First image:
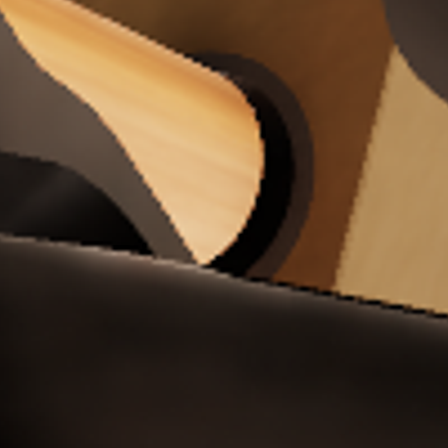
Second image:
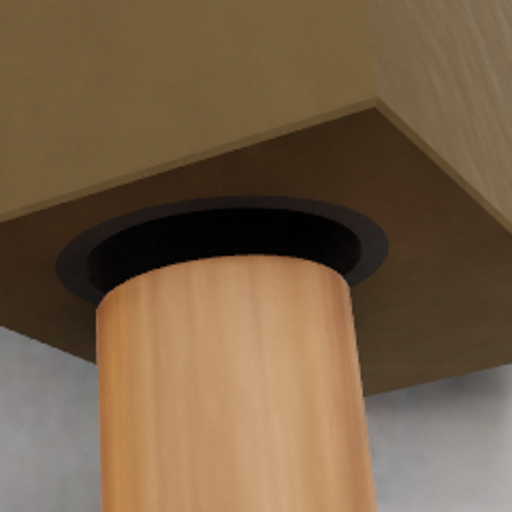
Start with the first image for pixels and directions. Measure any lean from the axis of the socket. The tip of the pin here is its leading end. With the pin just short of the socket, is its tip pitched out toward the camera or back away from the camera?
Out toward the camera
